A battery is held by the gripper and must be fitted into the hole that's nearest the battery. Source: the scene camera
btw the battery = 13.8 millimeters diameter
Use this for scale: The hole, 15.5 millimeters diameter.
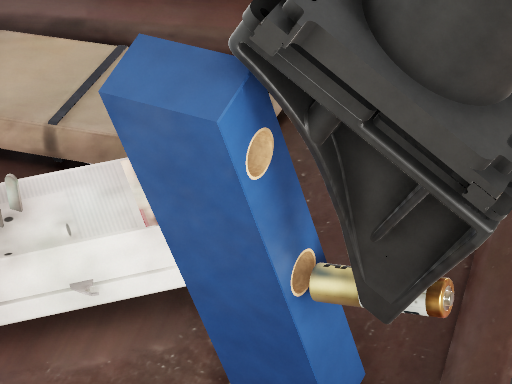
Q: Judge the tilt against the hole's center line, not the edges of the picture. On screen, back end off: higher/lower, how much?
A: Higher, 9°

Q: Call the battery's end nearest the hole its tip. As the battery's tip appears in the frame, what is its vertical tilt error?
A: Tip tilted down

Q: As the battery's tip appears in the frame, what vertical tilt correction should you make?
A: Tip tilted up

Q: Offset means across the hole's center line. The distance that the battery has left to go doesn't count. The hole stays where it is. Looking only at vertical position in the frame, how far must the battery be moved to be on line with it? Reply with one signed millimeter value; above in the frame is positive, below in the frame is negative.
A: +1.8 mm

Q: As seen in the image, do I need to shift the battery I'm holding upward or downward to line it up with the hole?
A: upward
